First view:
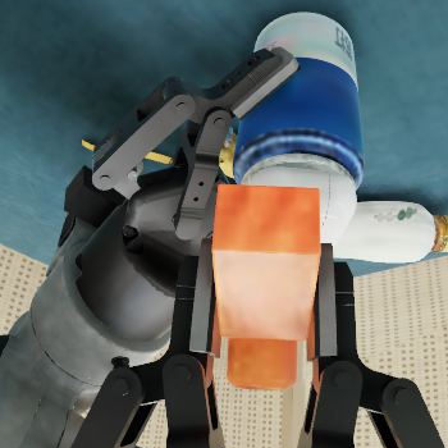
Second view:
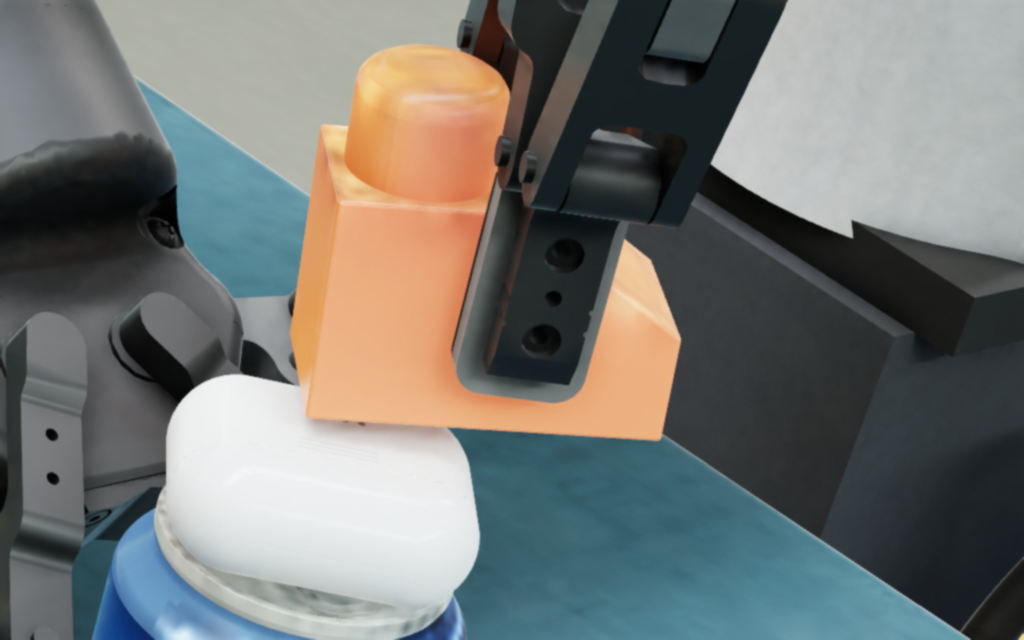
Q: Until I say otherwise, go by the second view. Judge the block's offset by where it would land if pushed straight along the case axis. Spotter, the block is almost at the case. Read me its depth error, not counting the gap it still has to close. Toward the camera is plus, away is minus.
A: -18.0 mm
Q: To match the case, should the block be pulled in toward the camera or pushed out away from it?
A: Pulled in
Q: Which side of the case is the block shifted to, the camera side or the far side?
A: The far side, 18.0 mm.
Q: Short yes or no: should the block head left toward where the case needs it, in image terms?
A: Yes
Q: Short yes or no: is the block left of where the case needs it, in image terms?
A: No
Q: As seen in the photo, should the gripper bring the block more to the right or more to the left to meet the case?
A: It should bring it more to the left.
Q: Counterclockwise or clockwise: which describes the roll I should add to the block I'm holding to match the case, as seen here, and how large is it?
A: Clockwise, 3.7°.
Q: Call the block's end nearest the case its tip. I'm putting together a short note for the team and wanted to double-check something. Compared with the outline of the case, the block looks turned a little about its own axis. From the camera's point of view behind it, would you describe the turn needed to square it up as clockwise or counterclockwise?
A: Clockwise
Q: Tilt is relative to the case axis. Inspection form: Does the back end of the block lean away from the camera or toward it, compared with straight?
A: The back end leans 2.7° toward the camera.
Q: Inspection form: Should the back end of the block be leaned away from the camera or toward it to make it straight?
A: The back end should be leaned 2.7° away from the camera.
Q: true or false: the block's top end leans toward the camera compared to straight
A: true
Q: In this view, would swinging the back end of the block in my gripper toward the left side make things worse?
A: Yes
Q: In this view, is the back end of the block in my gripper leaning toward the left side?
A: Yes
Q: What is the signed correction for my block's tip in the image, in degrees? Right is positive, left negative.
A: -6.8°
